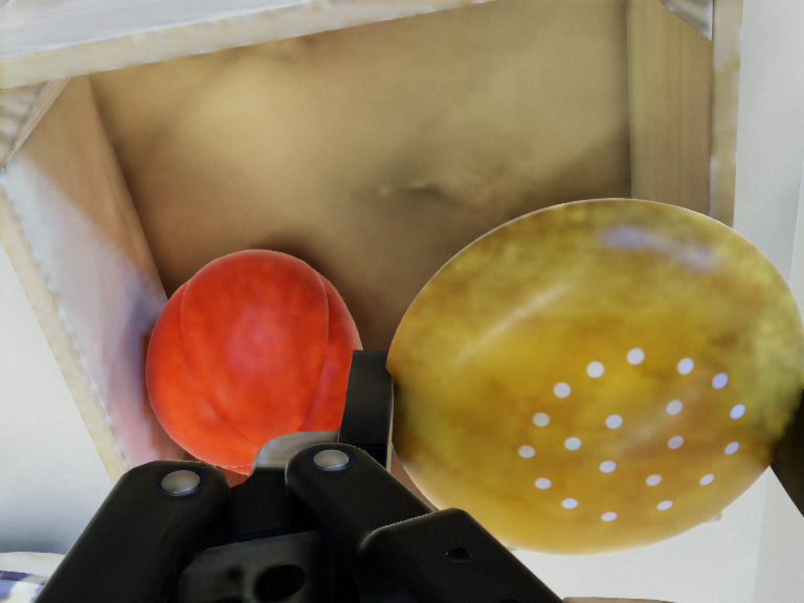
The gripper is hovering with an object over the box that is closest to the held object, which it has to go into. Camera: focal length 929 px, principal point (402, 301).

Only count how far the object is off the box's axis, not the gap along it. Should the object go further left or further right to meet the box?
left
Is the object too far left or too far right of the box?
right
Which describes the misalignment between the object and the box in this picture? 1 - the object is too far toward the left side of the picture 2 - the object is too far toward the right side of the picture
2
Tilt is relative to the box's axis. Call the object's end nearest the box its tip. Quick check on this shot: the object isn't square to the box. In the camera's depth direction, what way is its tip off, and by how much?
Away from the camera, 2°
